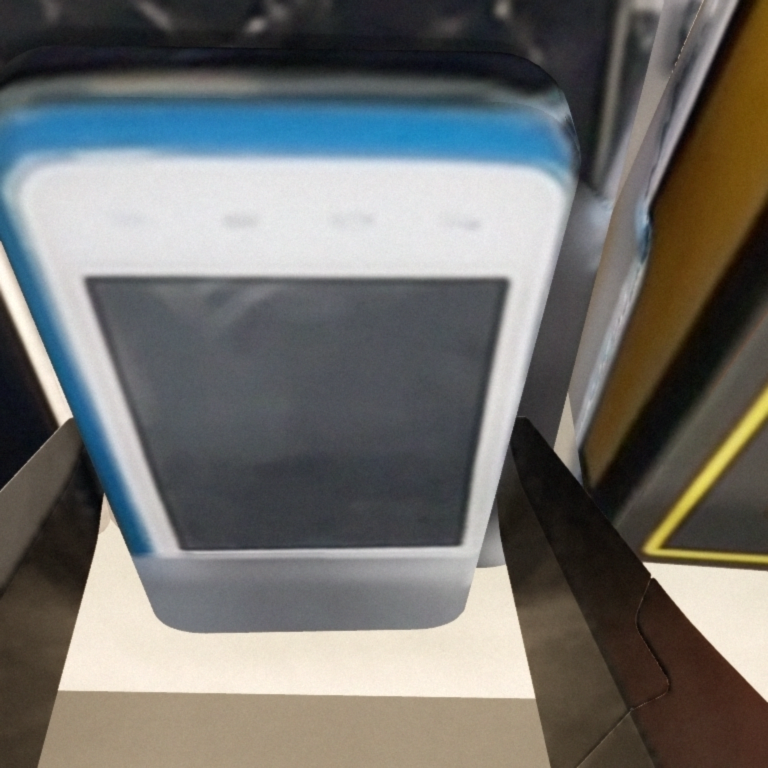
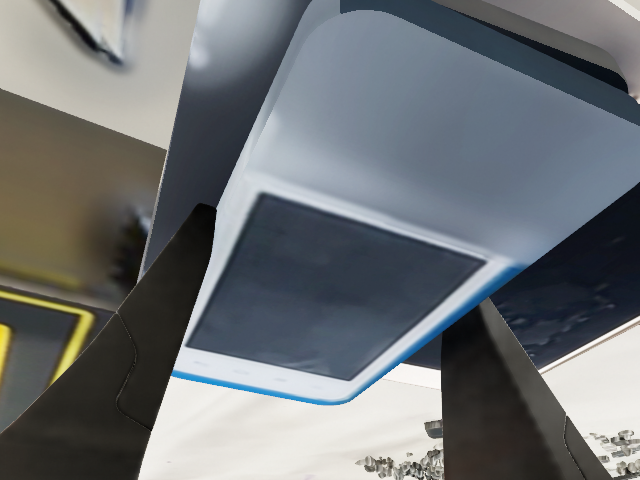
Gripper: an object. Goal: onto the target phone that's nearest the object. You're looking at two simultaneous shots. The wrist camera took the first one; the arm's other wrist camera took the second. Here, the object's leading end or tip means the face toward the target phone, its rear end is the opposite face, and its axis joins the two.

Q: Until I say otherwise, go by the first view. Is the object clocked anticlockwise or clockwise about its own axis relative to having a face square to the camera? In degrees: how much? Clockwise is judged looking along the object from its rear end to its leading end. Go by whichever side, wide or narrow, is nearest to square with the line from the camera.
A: 3 degrees anticlockwise
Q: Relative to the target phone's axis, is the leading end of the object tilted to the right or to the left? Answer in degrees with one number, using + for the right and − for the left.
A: -2
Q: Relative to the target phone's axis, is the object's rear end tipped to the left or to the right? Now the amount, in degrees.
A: 2 degrees right
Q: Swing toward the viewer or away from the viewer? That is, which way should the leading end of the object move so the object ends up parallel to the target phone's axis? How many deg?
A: 0 degrees
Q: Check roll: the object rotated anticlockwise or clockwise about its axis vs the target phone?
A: Clockwise
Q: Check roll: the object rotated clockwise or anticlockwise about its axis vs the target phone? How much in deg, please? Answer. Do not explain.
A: 3 degrees clockwise
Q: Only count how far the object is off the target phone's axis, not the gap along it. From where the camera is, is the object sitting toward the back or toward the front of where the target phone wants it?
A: back
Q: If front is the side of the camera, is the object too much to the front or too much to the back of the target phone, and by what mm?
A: Too much to the back, 9.1 mm.
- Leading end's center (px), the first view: [302, 411]
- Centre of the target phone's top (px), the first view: [326, 362]
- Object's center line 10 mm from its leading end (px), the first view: [300, 465]
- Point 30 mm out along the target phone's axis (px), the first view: [315, 540]
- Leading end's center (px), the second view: [338, 257]
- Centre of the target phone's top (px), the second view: [308, 264]
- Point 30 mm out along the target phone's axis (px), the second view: [308, 380]
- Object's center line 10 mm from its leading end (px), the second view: [338, 293]
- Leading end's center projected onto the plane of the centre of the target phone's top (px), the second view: [338, 247]
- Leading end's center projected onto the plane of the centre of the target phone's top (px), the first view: [303, 398]
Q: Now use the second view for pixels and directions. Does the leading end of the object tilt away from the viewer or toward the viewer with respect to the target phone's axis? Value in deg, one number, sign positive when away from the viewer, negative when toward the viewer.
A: +1
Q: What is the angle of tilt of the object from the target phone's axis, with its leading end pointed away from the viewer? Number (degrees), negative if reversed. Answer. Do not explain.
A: +1
